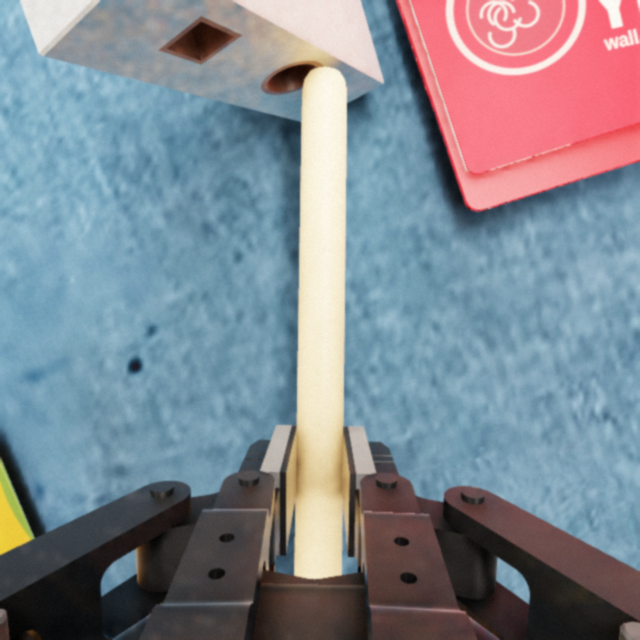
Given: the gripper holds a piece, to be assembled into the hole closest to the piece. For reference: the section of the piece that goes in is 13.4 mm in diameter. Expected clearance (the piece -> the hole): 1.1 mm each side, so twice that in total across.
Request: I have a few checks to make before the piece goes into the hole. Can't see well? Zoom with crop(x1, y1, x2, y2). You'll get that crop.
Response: crop(170, 10, 440, 280)
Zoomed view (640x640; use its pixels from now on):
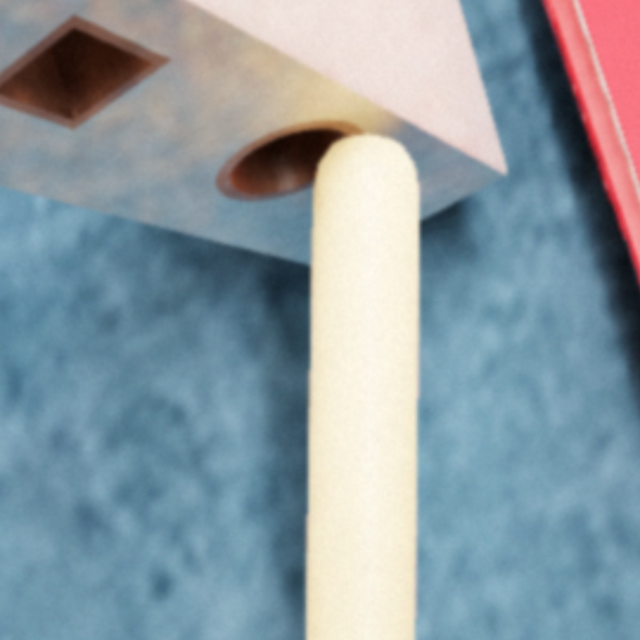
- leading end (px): (366, 141)
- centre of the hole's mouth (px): (290, 162)
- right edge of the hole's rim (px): (349, 140)
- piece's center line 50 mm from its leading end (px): (361, 551)
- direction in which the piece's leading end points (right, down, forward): [0.01, -0.99, -0.11]

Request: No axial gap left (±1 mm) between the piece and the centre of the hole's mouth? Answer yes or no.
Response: yes
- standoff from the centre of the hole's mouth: 1 mm
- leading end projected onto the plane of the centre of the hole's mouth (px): (365, 134)

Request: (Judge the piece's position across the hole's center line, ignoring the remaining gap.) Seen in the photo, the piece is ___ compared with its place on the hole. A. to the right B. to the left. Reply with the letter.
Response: A

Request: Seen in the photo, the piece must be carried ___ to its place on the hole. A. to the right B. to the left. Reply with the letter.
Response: B

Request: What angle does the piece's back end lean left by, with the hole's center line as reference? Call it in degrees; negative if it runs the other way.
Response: 18

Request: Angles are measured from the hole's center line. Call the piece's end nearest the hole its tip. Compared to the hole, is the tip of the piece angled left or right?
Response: Right.
